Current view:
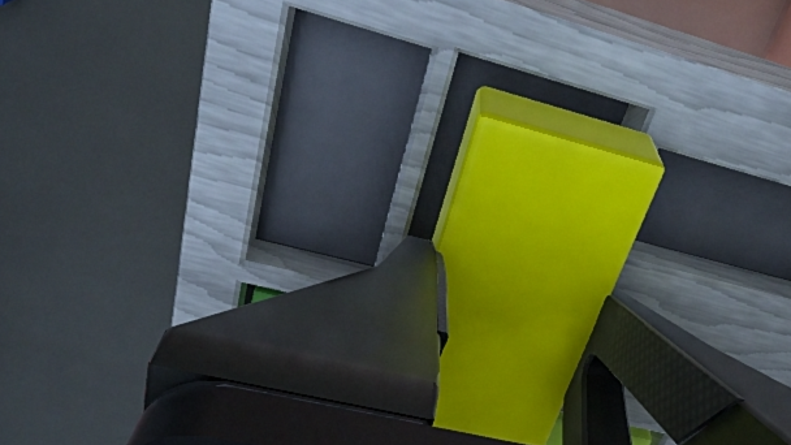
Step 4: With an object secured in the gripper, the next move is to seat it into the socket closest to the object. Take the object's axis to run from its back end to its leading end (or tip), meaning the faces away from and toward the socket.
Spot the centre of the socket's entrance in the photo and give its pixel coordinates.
(500, 244)
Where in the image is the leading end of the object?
(512, 262)
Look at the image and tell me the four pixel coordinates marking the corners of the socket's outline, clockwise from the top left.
(456, 49), (654, 109), (535, 395), (369, 360)
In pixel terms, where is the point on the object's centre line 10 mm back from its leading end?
(514, 295)
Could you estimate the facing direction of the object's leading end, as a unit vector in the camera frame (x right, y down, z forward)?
[-0.08, -0.51, 0.86]
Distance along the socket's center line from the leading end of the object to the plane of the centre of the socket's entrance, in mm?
2.7 mm
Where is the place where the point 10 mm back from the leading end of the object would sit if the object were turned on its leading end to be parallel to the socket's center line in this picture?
(514, 295)
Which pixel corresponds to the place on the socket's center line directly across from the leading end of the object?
(501, 252)
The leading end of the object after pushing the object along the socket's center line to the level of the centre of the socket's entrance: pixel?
(512, 254)
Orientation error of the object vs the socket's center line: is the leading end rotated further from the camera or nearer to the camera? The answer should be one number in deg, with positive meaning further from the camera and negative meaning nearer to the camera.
1
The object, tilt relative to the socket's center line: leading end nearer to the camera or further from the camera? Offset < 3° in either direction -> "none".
none
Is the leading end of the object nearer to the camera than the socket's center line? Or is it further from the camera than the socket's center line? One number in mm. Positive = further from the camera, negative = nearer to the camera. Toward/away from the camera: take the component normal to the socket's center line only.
2.1
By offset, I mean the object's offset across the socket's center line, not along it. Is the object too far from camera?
Yes
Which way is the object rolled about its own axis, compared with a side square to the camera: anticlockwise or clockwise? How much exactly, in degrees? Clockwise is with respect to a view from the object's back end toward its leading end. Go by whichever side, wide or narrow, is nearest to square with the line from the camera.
20° clockwise
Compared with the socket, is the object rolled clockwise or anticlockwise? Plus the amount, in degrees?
0°
